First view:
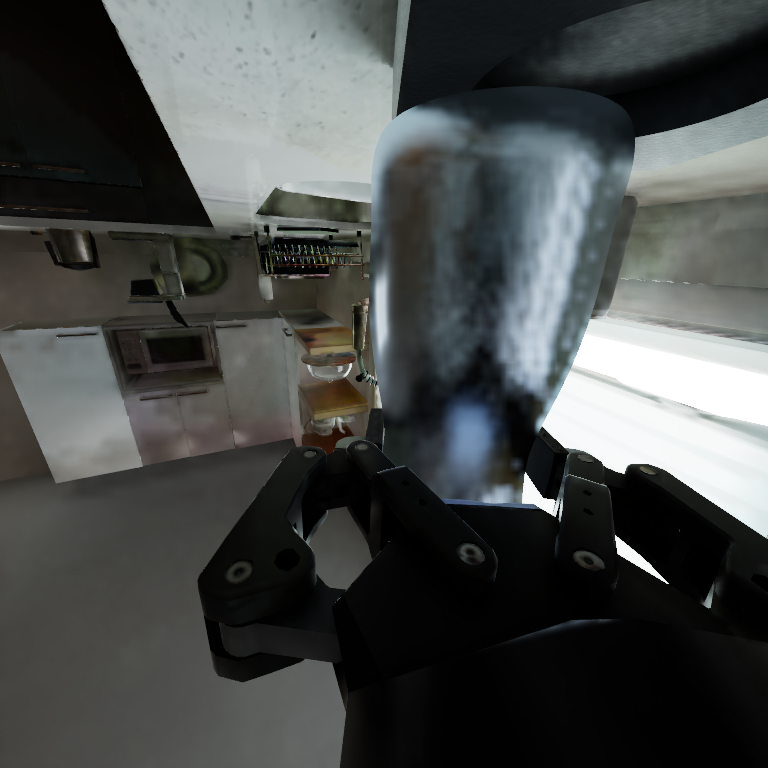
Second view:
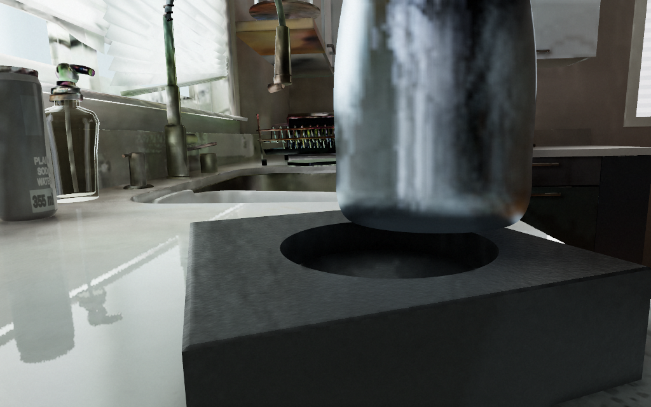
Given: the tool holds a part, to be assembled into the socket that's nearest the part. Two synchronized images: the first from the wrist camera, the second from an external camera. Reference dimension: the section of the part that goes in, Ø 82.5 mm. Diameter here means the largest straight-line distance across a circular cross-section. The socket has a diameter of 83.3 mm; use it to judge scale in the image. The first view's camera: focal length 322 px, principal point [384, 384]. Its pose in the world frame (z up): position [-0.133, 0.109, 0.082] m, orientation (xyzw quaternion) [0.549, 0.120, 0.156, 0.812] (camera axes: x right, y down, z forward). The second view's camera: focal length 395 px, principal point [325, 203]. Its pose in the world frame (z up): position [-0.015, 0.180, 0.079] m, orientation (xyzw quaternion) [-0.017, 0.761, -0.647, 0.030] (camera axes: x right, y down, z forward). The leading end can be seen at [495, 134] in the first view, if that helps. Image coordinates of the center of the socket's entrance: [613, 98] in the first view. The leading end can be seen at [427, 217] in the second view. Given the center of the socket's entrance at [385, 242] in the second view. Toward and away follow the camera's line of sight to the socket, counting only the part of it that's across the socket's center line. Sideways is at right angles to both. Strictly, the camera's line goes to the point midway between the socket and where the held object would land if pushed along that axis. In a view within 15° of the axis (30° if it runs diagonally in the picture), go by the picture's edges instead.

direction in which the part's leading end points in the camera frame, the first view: [0.03, -0.92, -0.39]
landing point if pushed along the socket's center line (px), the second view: [427, 228]

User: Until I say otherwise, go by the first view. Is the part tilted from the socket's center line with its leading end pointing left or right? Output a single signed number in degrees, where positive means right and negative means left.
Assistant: +1.0
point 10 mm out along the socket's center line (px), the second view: [384, 217]
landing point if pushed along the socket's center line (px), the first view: [497, 115]
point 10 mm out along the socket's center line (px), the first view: [603, 140]
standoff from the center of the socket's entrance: 5 mm

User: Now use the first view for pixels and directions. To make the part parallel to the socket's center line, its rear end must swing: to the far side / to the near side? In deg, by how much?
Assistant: near side, 1.3°
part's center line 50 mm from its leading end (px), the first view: [474, 288]

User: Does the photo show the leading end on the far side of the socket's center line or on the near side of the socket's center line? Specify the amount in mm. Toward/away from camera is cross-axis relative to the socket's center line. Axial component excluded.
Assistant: far side, 2 mm

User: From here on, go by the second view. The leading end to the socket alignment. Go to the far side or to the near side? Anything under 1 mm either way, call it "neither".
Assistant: near side

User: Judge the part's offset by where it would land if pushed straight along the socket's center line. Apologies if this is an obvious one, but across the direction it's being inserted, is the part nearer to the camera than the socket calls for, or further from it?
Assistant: further
